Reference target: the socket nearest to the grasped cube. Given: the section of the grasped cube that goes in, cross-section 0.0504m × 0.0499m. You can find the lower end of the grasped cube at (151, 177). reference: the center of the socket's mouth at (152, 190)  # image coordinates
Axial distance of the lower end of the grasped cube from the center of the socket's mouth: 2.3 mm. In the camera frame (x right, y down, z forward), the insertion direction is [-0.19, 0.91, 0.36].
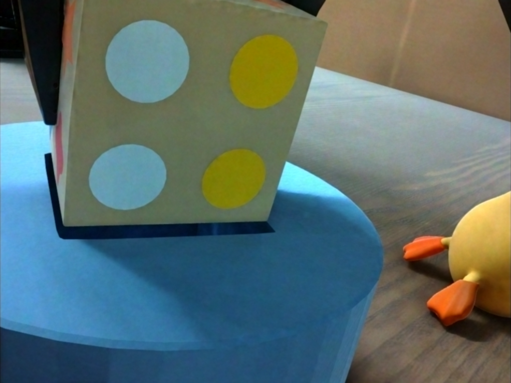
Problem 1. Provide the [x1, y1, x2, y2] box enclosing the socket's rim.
[43, 152, 279, 240]
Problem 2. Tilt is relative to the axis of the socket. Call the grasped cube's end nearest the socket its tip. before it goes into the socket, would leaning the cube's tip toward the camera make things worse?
no
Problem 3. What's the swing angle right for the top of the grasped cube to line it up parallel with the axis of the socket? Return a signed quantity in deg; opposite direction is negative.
-1
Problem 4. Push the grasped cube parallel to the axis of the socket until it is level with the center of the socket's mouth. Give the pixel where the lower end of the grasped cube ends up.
(150, 185)
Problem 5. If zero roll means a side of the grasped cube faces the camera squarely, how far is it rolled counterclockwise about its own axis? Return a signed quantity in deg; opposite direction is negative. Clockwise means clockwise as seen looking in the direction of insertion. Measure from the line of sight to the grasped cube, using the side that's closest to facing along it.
+17
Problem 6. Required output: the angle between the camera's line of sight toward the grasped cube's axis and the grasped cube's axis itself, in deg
63 degrees
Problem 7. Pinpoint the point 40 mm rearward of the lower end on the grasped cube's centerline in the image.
(174, 24)
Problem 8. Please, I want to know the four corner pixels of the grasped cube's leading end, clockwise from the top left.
(46, 134), (207, 142), (268, 225), (62, 231)
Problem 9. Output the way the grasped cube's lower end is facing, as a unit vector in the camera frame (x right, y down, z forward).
[-0.23, 0.87, 0.44]
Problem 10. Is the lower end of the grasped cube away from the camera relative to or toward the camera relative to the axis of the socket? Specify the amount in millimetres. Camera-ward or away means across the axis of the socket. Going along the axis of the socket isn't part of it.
away, 3 mm
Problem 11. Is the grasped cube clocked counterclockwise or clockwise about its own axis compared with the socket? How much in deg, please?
counterclockwise, 1 degree
